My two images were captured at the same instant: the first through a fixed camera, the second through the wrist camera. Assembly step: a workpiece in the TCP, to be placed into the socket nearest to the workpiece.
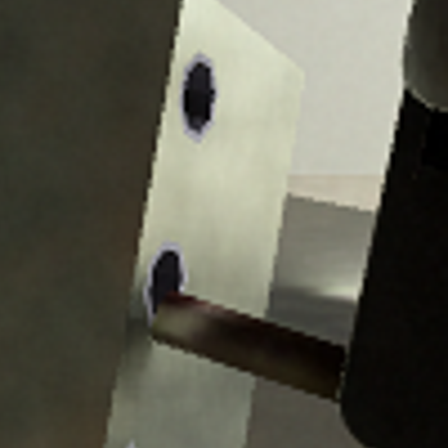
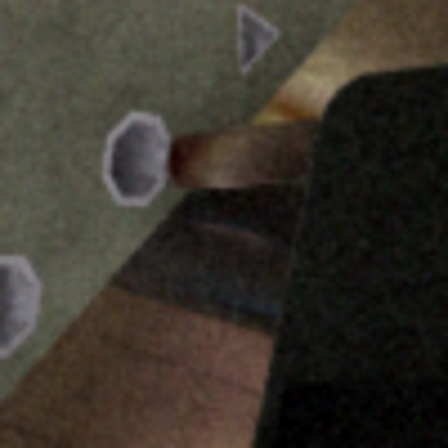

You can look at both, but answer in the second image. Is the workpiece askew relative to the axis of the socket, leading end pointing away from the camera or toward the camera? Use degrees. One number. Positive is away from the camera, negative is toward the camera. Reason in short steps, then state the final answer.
If it were straight, the workpiece would be seen about 48° from end-on
It's seen about 52° from end-on
Its back end leans 52 - 48 = 4° away from the camera, so its leading end points toward the camera
Answer: -4

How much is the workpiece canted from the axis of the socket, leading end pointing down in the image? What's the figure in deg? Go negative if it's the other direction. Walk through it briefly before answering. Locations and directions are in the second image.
Leading end at (185, 161)
10 mm back along its center line: (298, 151)
If it were straight, that would be at (291, 177)
The difference has a component of 27.4 px up in the image
At about 14.16 px/mm, that's 27.4 / 14.16 = 1.9 mm
Its back end leans asin(1.9 / 10) = 11° that way, so its leading end points down in the image
Answer: +11

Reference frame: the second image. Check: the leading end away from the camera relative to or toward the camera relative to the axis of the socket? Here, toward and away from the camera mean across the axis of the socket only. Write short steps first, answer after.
The second image: leading end at (185, 161), socket at (138, 159)
The first image: leading end at (165, 316), socket at (166, 285)
Let g be the gap along the axis, d the offset away from the second image's camera, and s the offset downward in the second image
s ≈ -0.4 mm
In the second image it looks 3.4 mm out along the axis: 0.72 g + 0.69 d = 3.4
In the first image it looks 0.2 mm out along the axis: 0.9 g - 0.35 d - 0.26 s = 0.2
Solving: g = 1.4 mm, d = 3.4 mm
Answer: Away

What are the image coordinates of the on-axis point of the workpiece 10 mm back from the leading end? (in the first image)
(284, 356)

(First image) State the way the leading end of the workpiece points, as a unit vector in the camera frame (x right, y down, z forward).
[-0.93, -0.29, 0.24]

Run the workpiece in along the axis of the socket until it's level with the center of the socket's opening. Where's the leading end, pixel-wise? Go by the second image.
(171, 158)

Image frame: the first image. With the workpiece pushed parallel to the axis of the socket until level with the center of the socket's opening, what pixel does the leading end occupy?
(148, 314)

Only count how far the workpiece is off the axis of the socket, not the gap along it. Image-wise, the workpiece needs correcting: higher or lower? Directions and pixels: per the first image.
Higher

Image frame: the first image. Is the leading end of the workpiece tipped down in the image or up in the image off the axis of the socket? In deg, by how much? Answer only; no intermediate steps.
Up, 11°
